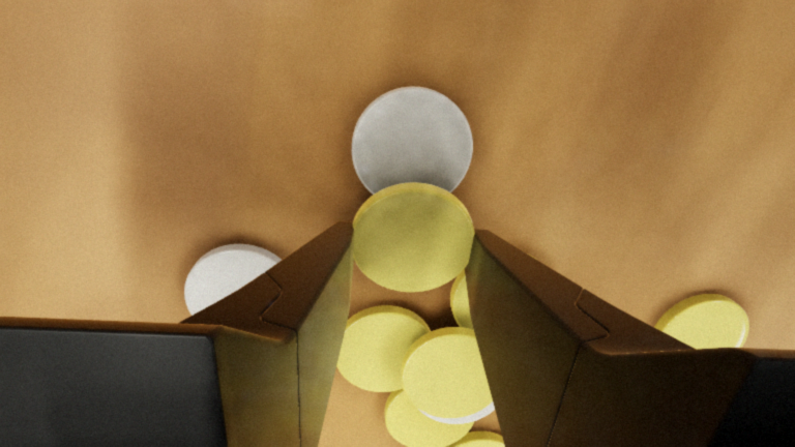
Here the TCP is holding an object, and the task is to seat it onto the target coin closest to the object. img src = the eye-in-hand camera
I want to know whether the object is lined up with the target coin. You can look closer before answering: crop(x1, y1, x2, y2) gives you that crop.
crop(290, 80, 640, 430)
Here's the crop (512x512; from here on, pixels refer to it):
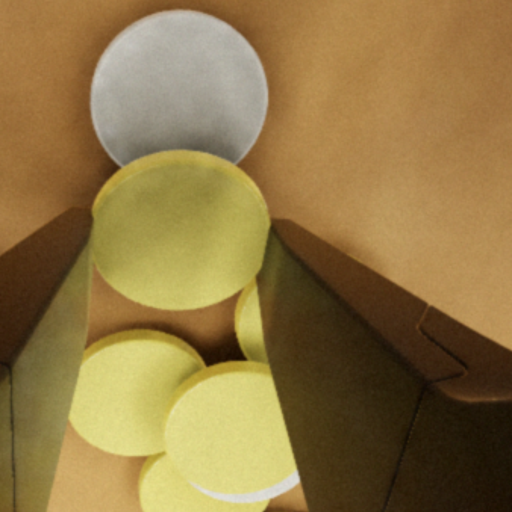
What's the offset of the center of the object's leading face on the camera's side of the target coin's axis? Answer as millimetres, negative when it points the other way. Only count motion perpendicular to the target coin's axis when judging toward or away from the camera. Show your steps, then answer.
Leading end at (178, 228), target coin at (180, 104)
Gap along the axis ≈ 7.4 mm
Pushed straight on, it lands at (174, 209)
Its miss has a component of 97.7 px away from the camera
Scale that way ≈ 5.71 px/mm
Offset = 97.7 / 5.71 = 17.1 mm
So: -17.1
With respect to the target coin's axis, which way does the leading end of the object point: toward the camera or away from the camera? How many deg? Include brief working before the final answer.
Leading end at (178, 228)
10 mm back along its center line: (181, 265)
If it were straight, that would be at (186, 257)
The difference has a component of 7.1 px away from the camera
At about 5.99 px/mm, that's 7.1 / 5.99 = 1.2 mm
Its rear end leans asin(1.2 / 10) = 7° that way, so its leading end points toward the camera
So: Toward, 7°
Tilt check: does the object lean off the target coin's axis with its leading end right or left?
Right
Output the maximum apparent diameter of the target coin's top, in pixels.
180 px
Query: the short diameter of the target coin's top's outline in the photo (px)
172 px
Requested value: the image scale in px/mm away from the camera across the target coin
6.1
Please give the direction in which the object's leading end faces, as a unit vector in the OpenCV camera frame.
[-0.01, -0.53, 0.85]
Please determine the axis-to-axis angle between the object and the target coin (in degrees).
9°
